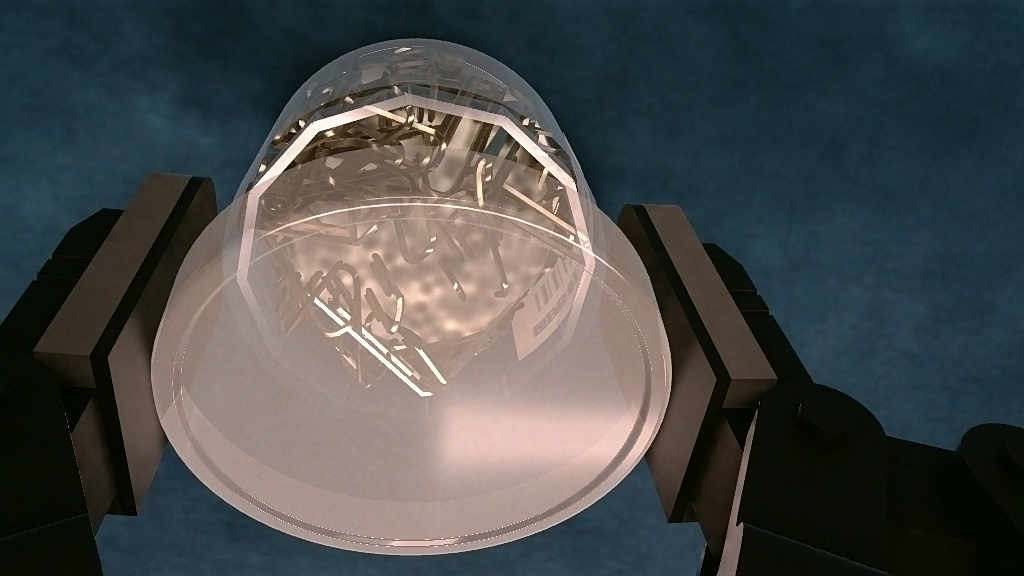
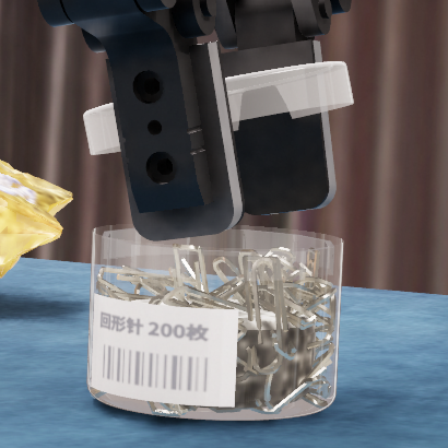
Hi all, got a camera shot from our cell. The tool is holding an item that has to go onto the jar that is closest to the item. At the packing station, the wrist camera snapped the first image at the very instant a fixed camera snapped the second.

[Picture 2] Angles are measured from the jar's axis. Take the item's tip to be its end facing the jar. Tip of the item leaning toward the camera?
Yes
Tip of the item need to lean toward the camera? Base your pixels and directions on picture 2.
No
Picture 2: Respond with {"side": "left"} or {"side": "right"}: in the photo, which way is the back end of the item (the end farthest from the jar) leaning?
{"side": "left"}
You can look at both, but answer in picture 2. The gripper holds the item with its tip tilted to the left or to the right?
The tip is tilted to the right.
